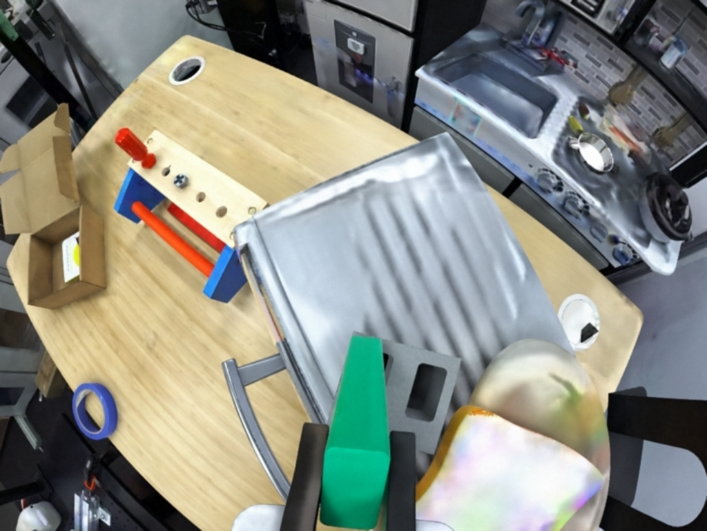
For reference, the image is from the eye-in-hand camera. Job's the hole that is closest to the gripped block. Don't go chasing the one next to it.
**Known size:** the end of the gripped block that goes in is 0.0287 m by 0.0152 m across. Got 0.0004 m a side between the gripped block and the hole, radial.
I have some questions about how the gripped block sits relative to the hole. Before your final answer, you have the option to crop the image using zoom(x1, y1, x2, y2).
zoom(220, 250, 500, 530)
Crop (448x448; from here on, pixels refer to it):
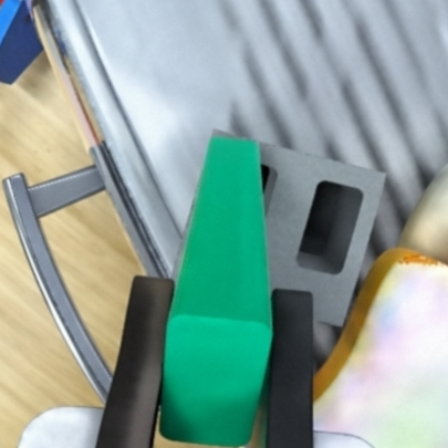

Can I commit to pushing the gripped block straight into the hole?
No. Swing the gripped block's tail end 18° toward the top of the picture, pivoting on its leading end. Turn it 9° clockwise, as seen from its tail end. Move the gripped block 4 mm right and 8 mm toward the bottom of the picture. Then guide it straight in.
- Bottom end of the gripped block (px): (229, 183)
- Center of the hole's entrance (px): (242, 206)
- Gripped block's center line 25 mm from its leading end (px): (226, 217)
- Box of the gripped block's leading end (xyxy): [200, 135, 260, 227]
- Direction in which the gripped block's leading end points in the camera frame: [0.06, -0.08, 1.00]

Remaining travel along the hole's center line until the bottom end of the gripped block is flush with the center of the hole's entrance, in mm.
Hard to tell when looking along the axis: roughly 0 to 15 mm. A side view would settle it.
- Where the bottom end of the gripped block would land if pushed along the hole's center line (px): (229, 181)
